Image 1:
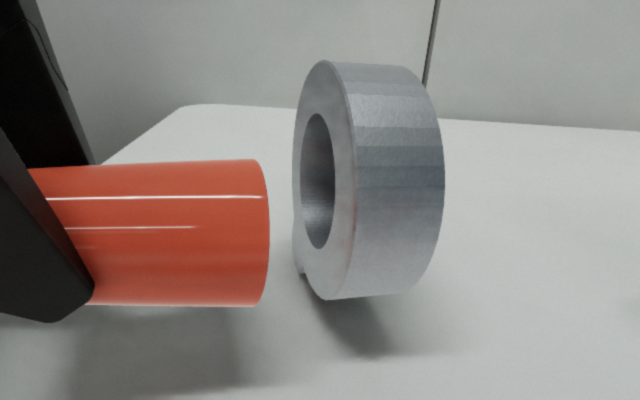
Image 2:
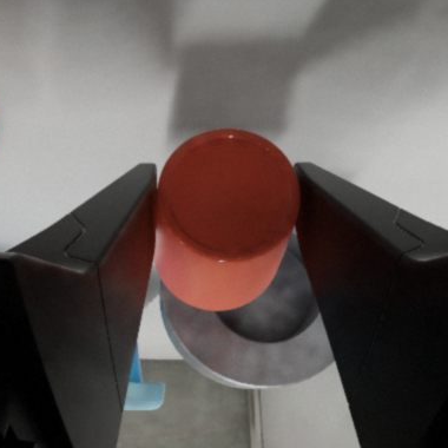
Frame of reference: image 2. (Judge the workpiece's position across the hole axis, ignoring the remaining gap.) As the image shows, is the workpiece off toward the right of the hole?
No
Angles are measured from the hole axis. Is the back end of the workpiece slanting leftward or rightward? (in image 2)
It slants leftward.
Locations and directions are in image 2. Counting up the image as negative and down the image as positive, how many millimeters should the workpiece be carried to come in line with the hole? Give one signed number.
+5.9 mm
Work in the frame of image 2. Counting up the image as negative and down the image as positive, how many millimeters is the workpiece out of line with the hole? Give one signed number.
-5.9 mm
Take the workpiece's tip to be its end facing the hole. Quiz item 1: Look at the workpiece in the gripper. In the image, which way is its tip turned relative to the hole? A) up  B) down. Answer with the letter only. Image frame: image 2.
A
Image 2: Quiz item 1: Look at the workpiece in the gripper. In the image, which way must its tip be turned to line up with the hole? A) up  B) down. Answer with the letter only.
B
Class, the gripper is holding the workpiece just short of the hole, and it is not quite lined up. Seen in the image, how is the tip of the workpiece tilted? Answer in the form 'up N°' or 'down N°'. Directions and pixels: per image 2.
up 5°
